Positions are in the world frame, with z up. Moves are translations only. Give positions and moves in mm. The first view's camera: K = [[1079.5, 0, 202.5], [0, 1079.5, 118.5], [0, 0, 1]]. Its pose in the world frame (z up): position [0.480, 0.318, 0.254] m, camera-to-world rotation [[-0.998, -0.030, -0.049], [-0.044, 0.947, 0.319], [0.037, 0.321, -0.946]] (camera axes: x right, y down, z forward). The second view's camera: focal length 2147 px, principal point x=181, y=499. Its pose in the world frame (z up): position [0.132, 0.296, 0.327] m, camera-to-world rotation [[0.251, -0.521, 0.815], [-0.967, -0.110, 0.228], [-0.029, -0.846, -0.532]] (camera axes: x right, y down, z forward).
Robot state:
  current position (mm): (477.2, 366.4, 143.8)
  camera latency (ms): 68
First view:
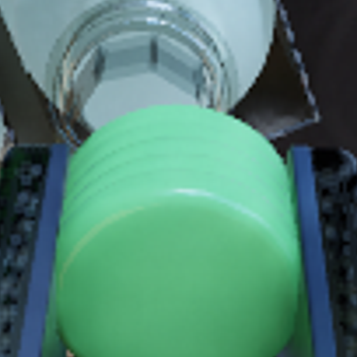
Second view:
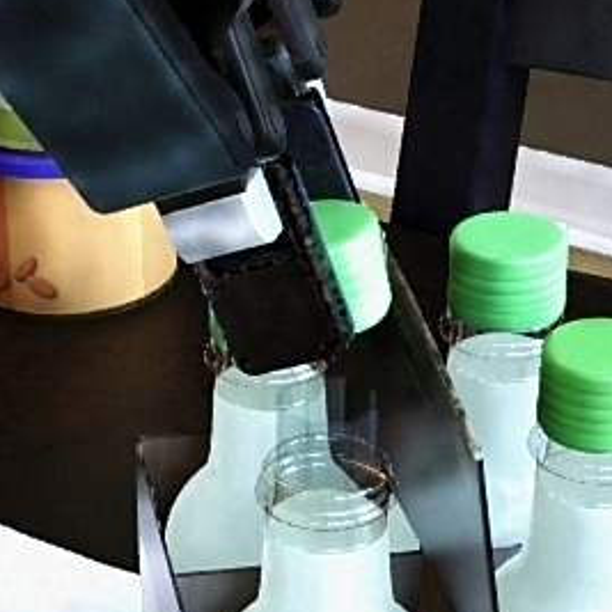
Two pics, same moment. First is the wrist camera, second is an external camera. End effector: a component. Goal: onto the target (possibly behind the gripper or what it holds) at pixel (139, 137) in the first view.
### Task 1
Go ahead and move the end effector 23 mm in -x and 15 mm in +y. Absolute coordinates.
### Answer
(454.2, 381.4, 143.8)
